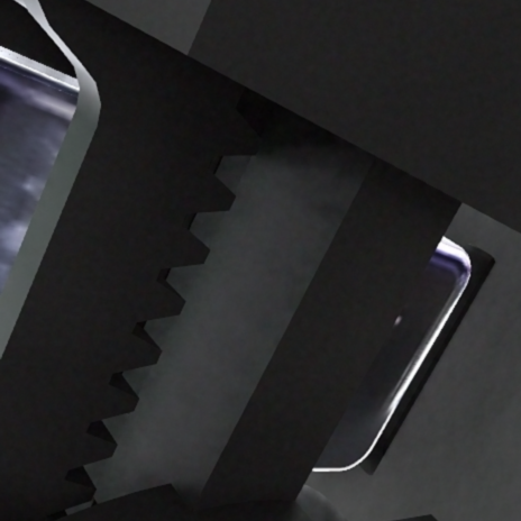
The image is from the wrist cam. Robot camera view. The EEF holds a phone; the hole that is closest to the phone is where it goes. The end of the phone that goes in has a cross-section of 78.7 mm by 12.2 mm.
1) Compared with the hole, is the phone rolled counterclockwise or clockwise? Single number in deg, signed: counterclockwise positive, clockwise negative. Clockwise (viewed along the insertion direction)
0

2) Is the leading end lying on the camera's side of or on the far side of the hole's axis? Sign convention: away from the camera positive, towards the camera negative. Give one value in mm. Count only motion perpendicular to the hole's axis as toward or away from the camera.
2.3

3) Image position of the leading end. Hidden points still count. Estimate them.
(408, 360)

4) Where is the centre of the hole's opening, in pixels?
(417, 361)

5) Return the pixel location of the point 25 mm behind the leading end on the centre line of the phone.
(353, 350)

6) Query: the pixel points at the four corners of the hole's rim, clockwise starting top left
(466, 240), (497, 258), (370, 478), (347, 452)

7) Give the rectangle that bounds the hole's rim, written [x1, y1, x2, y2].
[347, 240, 497, 478]

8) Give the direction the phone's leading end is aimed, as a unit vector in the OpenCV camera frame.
[0.68, 0.17, 0.71]

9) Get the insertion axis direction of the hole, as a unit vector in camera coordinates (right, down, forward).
[0.67, 0.17, 0.72]

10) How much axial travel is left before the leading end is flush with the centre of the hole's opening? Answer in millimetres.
1.9 mm

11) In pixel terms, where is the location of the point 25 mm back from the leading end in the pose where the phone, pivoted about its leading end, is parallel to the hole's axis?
(353, 350)

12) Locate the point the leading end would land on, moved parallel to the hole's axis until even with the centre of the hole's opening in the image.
(411, 361)

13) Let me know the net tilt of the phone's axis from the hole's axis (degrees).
0

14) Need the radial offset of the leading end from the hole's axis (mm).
2.3
